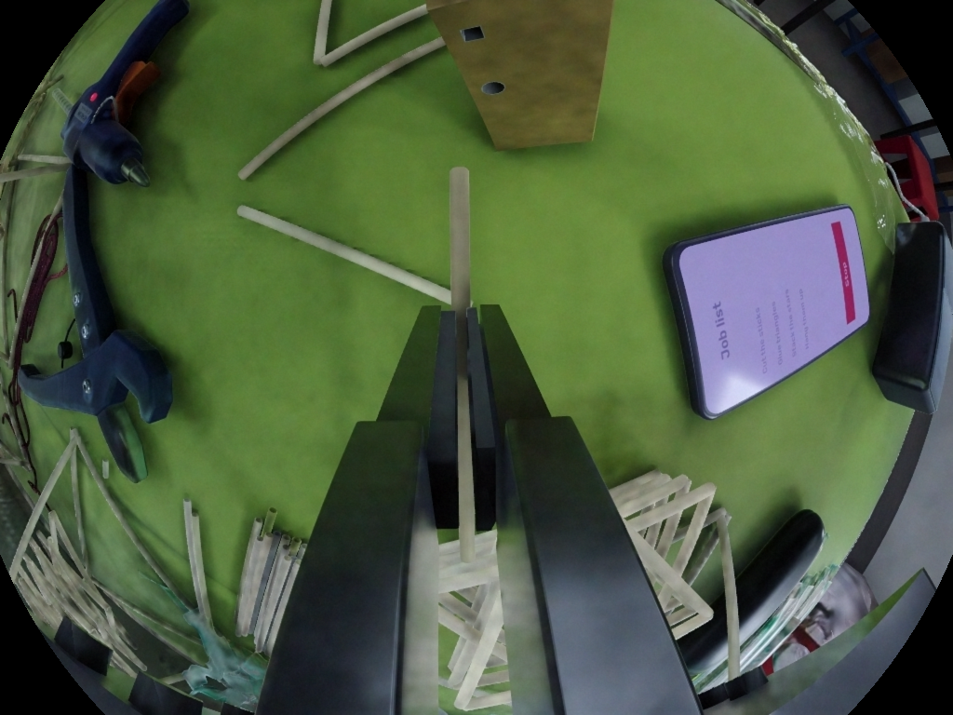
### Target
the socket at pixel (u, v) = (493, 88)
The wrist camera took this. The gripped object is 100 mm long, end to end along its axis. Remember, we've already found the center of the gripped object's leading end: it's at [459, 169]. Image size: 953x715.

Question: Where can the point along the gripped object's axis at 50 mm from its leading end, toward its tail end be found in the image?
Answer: [462, 393]

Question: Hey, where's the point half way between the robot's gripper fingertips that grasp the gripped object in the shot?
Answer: [461, 339]

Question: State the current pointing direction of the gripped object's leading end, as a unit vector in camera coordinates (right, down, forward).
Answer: [-0.01, -0.98, -0.19]

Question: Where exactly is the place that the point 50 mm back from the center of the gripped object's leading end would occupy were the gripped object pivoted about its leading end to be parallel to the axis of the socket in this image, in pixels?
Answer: [481, 396]

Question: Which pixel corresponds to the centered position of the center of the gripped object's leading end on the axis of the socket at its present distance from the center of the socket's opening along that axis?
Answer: [505, 174]

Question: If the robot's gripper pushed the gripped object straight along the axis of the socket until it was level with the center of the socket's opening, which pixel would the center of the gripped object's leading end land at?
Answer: [450, 79]

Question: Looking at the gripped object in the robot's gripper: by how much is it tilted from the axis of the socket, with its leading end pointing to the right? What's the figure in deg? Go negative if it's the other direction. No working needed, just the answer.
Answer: 5

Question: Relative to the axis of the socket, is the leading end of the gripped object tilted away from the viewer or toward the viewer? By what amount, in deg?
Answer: toward, 3 degrees

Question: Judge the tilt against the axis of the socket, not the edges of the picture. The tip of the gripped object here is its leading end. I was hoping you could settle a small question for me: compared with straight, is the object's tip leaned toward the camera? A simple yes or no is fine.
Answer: Yes

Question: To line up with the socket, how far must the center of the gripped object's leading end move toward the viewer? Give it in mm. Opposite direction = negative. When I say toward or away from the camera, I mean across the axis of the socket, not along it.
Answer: -6.0

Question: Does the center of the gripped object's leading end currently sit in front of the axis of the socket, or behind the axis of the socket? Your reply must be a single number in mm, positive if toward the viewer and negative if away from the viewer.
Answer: 6.0

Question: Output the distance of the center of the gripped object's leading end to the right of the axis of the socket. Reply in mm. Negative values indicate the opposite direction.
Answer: -10.2

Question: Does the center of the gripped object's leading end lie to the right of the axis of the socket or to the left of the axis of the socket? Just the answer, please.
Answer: left
